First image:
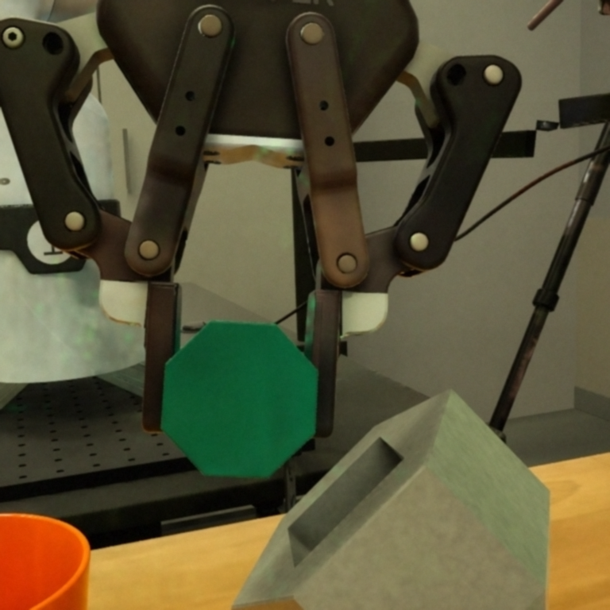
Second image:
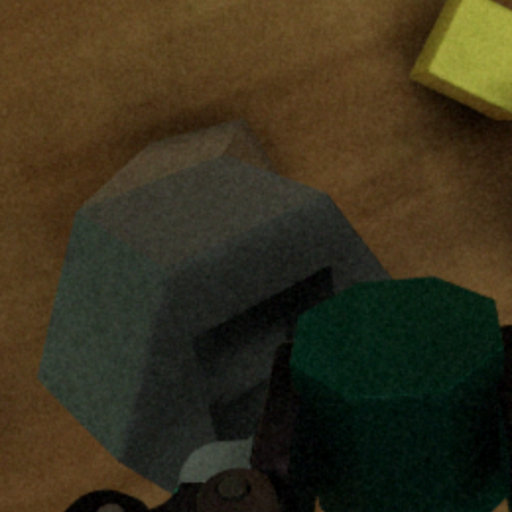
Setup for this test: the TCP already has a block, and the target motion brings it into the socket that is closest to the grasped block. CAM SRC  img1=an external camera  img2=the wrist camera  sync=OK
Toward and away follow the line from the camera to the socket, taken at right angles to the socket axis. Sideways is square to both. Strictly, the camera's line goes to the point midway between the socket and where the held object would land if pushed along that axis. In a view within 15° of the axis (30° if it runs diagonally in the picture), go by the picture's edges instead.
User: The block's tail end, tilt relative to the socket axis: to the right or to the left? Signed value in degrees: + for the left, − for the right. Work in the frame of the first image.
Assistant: -1
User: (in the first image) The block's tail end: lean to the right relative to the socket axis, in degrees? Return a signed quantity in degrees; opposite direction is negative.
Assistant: 1
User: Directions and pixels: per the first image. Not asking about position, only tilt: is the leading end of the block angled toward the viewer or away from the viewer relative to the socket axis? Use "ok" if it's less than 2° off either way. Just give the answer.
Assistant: ok
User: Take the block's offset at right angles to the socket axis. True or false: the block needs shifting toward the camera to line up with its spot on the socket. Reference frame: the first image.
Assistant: False
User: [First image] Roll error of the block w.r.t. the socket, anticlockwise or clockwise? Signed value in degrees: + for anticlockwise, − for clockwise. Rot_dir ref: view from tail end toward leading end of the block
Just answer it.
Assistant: 1
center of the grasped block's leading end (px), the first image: x=286, y=444
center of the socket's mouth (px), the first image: x=341, y=496
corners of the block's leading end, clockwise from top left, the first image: x=259, y=456, x=306, y=412, x=320, y=429, x=263, y=483
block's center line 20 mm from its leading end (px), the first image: x=235, y=389
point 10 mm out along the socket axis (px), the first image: x=316, y=470
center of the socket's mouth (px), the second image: x=278, y=372
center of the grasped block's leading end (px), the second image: x=340, y=374
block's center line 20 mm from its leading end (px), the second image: x=411, y=412
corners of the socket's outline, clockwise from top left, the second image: x=191, y=338, x=330, y=264, x=348, y=397, x=226, y=476
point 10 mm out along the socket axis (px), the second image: x=306, y=389
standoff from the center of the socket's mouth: 22.4 mm
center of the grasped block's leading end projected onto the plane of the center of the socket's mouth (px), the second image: x=271, y=335
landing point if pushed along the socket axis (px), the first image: x=345, y=504
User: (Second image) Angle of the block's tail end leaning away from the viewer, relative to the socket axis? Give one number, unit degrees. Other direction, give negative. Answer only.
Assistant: -2
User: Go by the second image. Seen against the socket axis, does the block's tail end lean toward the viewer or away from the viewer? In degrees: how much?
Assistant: toward, 2°
